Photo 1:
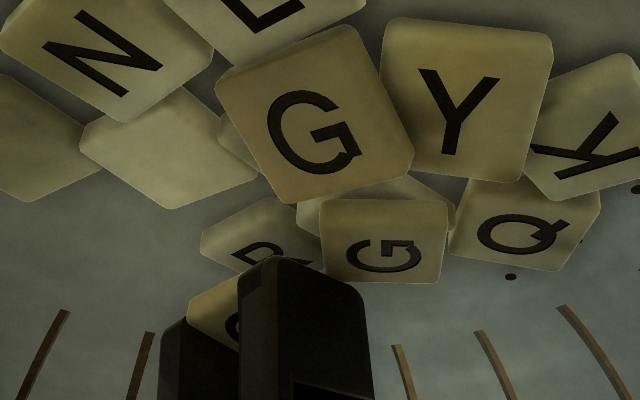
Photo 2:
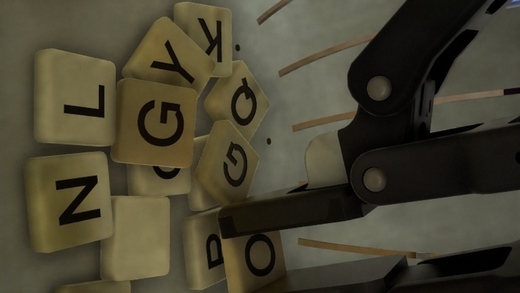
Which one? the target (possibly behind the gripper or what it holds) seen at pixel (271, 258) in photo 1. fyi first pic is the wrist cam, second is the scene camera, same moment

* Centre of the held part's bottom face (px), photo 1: (264, 308)
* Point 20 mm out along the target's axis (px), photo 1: (258, 370)
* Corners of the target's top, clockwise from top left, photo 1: (194, 253), (268, 216), (349, 263), (274, 292)
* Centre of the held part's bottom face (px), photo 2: (248, 255)
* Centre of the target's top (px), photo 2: (218, 247)
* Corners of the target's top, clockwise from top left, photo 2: (193, 218), (235, 205), (241, 272), (200, 292)
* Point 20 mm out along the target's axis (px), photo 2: (283, 249)
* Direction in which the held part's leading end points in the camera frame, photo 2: [-0.73, 0.19, 0.66]
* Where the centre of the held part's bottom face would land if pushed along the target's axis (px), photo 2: (223, 254)
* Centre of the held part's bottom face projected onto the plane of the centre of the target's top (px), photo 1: (269, 266)

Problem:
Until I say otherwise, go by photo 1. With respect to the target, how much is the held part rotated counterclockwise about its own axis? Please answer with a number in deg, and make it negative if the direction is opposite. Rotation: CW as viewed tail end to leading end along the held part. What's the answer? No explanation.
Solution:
-4

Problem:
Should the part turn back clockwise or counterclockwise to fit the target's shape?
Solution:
counterclockwise

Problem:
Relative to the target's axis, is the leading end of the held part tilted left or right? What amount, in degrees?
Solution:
Right, 1°

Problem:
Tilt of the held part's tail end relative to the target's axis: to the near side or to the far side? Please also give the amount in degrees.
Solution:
Near side, 12°

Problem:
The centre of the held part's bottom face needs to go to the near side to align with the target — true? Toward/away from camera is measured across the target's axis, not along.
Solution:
Yes

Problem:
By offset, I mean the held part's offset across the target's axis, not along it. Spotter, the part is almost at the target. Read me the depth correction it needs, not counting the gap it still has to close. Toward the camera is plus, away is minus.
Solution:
+2.9 mm

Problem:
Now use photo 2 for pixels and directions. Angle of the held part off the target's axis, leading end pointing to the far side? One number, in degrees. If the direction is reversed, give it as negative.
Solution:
11

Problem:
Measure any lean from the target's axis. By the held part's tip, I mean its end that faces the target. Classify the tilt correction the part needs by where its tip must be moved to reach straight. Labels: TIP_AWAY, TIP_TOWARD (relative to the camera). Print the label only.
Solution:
TIP_TOWARD
